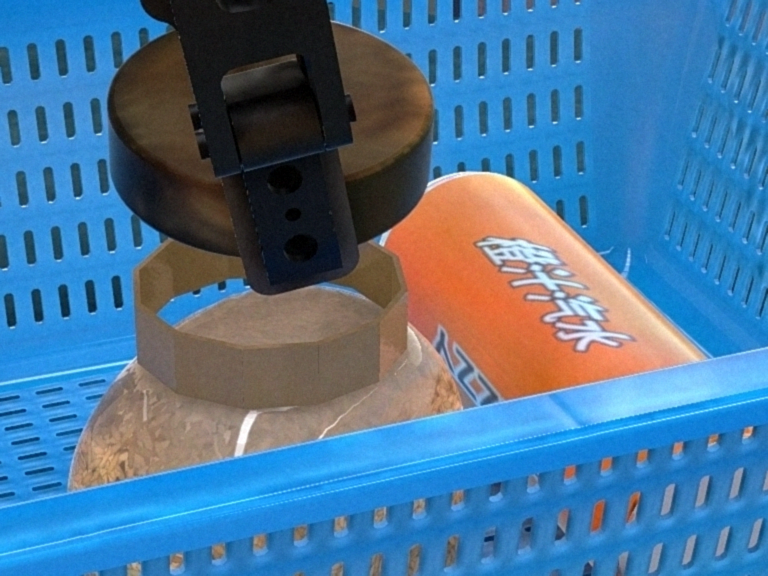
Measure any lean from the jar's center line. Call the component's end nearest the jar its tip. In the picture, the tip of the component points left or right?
left

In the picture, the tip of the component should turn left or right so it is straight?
right

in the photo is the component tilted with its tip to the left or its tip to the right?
left

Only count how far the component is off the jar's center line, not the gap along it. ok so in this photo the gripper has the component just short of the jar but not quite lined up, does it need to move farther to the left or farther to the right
farther to the left

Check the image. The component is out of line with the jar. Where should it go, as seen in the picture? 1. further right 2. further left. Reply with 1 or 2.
2

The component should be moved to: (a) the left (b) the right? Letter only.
a

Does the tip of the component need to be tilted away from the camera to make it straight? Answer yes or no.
no

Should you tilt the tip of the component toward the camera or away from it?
toward
